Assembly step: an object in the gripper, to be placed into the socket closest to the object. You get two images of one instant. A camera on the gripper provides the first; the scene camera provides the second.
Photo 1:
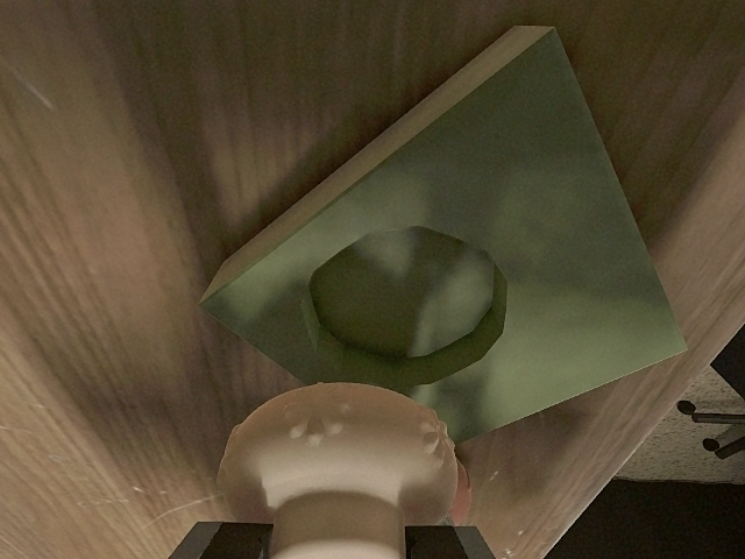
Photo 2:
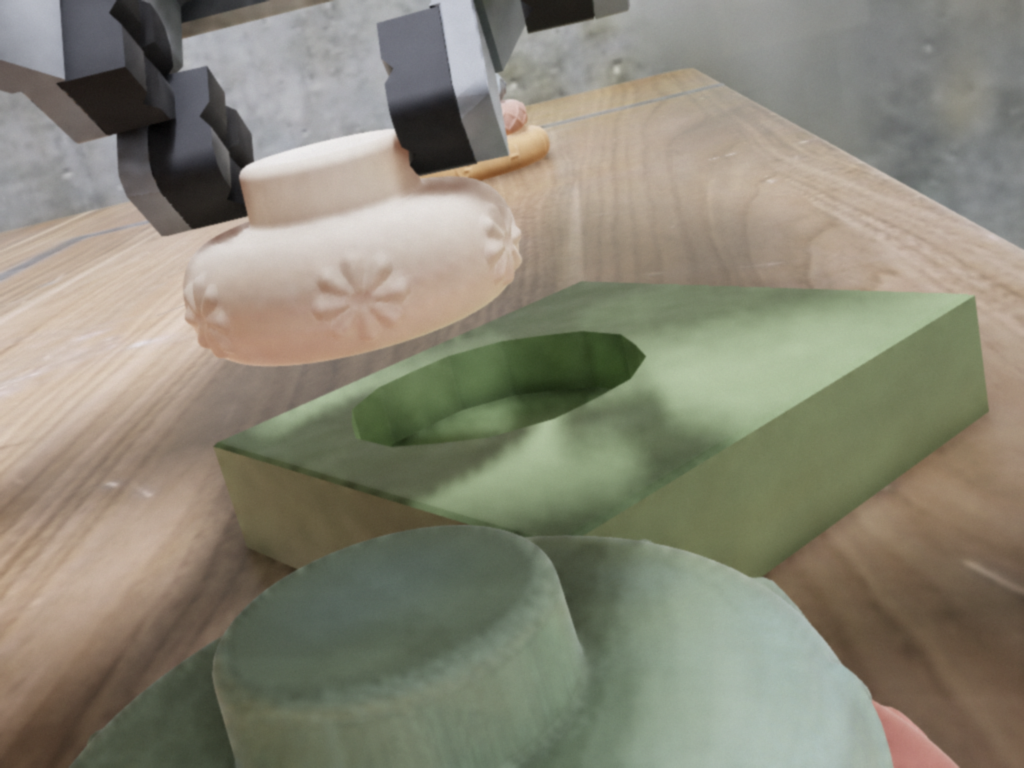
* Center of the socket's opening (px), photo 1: [404, 319]
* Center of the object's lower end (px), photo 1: [343, 439]
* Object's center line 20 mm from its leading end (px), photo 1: [339, 531]
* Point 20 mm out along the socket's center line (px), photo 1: [412, 379]
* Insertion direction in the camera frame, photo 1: [-0.01, -0.57, 0.82]
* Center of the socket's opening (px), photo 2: [495, 383]
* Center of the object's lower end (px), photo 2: [367, 318]
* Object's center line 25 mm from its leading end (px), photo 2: [325, 161]
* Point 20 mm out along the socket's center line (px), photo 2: [467, 276]
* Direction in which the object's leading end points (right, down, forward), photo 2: [0.22, 0.93, 0.31]
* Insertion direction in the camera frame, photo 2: [0.23, 0.93, 0.29]
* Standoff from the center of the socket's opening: 21.3 mm
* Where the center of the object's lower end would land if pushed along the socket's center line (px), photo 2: [402, 443]
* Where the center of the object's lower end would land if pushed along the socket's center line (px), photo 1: [347, 372]

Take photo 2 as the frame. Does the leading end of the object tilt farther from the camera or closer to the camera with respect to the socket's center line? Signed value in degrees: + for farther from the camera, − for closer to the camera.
1

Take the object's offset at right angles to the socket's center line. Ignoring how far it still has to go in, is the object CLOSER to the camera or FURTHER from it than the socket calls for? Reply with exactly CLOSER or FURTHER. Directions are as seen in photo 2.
CLOSER

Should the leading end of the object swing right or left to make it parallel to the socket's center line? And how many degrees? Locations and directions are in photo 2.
Right, 1 deg

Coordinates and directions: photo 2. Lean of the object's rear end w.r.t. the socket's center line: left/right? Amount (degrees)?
Right, 1 deg

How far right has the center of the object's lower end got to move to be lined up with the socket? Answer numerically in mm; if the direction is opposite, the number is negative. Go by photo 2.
17.7

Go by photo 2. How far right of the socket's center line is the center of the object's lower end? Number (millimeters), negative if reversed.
-17.7

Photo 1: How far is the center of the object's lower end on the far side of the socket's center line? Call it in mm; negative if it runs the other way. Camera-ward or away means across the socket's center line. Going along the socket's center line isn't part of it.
20.0

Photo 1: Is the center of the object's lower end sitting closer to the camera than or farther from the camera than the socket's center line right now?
Farther
